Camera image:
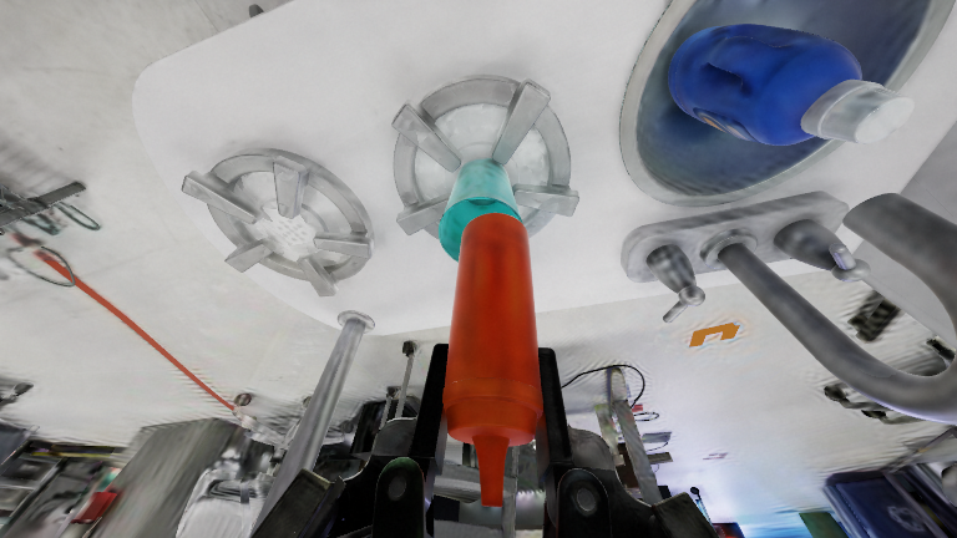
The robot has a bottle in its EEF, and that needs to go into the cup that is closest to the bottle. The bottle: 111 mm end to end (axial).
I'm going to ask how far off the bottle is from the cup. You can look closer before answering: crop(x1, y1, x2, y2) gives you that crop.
crop(230, 58, 710, 538)
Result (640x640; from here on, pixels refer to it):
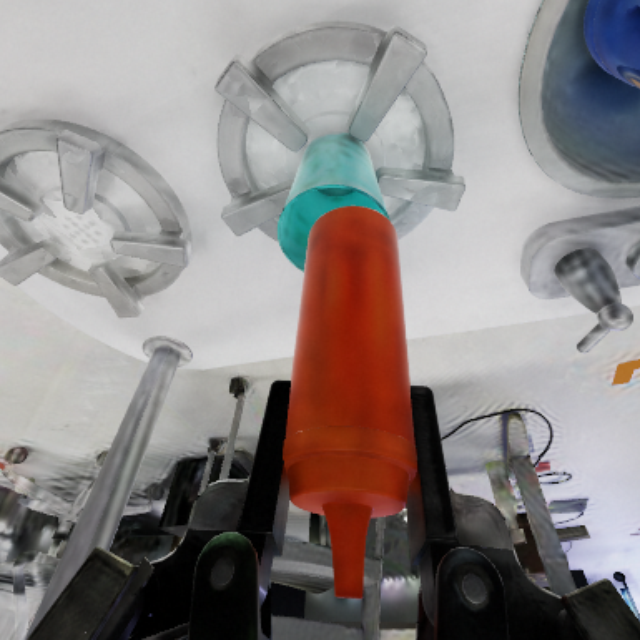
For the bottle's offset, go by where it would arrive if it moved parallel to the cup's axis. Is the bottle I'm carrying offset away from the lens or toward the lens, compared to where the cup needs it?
It's offset toward the lens.
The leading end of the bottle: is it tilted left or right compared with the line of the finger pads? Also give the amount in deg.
0°
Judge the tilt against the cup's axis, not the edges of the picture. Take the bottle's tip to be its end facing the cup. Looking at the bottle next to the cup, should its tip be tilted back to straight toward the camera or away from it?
Its tip should be tilted back away from the camera.
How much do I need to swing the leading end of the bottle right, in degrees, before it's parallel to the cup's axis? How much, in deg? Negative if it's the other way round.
-2
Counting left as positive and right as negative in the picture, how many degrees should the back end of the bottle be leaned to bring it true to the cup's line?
-2°
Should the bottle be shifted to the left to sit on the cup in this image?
Yes
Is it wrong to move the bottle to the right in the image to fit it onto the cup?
Yes
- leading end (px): (352, 241)
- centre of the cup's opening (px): (334, 237)
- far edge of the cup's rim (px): (335, 278)
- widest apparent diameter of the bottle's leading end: 89 px
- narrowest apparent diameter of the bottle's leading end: 68 px
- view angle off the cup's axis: 36°
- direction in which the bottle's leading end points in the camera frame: [0.05, -0.72, 0.69]
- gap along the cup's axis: 7 mm
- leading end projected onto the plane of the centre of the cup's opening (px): (352, 231)
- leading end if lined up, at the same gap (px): (334, 247)
